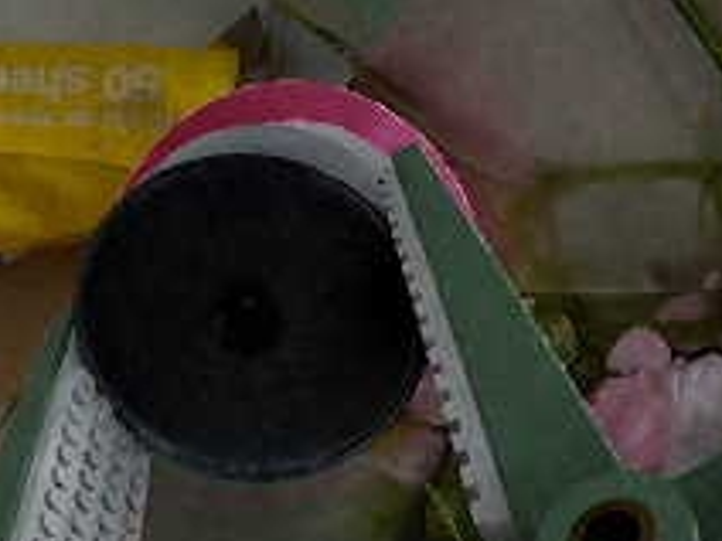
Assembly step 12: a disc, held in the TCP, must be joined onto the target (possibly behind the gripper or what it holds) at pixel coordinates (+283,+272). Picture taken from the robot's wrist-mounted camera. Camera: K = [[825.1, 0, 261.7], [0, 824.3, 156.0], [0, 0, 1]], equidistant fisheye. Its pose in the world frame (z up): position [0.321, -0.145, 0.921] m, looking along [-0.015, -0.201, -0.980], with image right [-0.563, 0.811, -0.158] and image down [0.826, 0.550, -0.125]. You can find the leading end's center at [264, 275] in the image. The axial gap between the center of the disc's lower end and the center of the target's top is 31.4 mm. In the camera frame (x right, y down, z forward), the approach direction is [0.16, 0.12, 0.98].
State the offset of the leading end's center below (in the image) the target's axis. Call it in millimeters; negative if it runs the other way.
0

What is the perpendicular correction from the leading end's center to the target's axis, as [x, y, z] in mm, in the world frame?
[0.4, -0.9, 0.0]

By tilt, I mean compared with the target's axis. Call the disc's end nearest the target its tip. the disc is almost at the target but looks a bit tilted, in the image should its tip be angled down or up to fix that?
its tip should be angled down.

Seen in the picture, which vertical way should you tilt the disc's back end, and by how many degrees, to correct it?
Up, 19°

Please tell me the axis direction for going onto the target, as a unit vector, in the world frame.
[0.00, 0.00, -1.00]

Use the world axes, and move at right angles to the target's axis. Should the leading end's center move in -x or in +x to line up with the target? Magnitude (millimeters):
0 mm

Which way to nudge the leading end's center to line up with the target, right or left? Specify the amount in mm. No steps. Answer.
Left, 1 mm
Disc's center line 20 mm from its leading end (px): [249, 323]
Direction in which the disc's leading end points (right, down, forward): [0.11, -0.20, 0.97]
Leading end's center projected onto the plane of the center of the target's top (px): [288, 273]
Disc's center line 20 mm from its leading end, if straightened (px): [242, 278]
